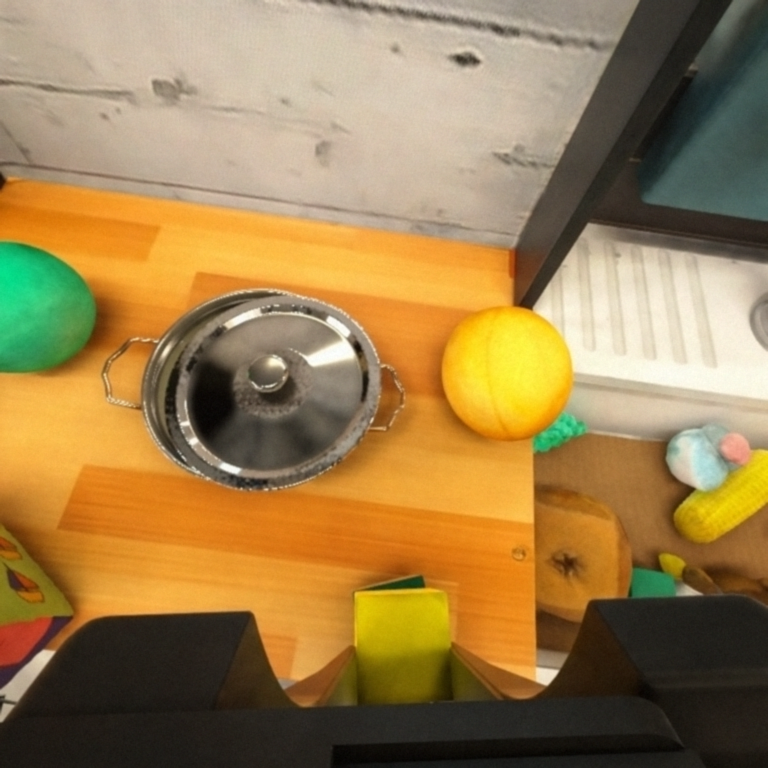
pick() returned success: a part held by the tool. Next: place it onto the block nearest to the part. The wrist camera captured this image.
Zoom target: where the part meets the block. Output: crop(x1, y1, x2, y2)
crop(270, 500, 490, 720)
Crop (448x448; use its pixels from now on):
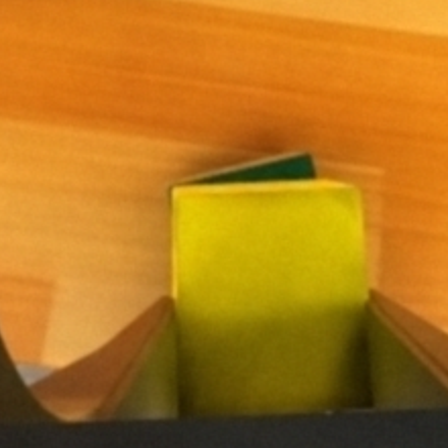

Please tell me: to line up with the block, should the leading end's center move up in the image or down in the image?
up

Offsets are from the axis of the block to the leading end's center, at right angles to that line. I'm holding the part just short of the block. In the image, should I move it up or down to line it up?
up

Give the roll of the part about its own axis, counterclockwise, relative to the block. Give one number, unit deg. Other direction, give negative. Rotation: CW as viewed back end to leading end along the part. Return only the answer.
-9.1

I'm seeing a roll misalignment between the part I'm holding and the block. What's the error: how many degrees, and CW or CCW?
9.1° CW

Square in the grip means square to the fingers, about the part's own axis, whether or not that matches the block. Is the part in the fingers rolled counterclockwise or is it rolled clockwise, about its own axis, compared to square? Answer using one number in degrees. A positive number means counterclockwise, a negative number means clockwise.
0.4

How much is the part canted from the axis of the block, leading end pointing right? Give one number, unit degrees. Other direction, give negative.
-0.7

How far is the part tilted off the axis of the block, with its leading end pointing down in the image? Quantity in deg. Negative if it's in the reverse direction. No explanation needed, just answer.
-0.5

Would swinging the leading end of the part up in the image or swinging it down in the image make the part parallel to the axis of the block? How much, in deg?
0.5° down

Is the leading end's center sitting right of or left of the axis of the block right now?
left

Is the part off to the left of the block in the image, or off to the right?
It's off to the left.

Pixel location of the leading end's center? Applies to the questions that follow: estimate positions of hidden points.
x=254, y=272

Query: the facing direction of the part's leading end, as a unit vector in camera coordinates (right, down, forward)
[-0.08, 0.39, 0.92]

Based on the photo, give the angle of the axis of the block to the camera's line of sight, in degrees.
7.5

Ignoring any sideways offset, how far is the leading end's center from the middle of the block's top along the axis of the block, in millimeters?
Can't tell exactly from nearly end-on: probably 0 to 14 mm. A look from the side would help.

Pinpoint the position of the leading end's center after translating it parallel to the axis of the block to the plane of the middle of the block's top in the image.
x=252, y=268
